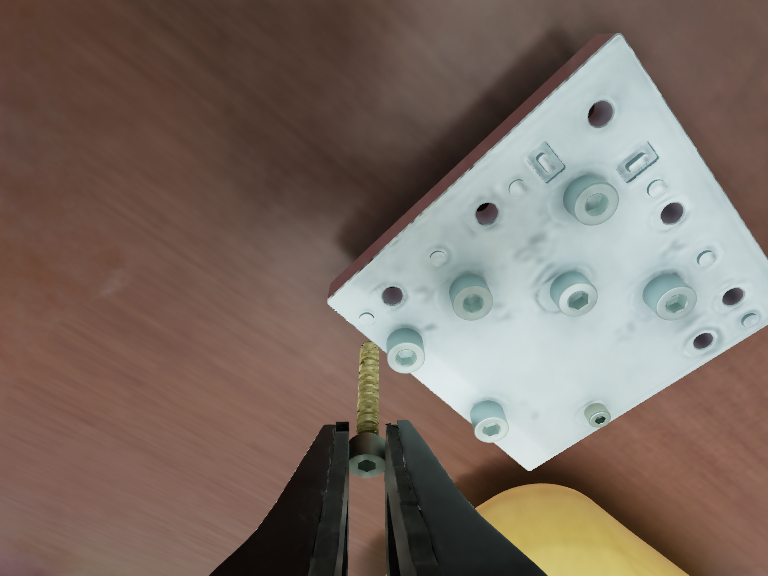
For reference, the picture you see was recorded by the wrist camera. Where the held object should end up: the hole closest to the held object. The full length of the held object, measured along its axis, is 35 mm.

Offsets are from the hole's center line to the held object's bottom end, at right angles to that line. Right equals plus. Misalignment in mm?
-7 mm
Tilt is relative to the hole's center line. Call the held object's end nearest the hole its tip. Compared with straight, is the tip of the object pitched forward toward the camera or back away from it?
The tip is pitched forward toward the camera.
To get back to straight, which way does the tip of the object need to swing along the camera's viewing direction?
Away from the camera
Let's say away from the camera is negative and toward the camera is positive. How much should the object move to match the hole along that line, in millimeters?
-2 mm
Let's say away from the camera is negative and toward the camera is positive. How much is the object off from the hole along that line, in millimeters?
+2 mm
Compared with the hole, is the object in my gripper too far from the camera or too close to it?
It's too close to the camera.
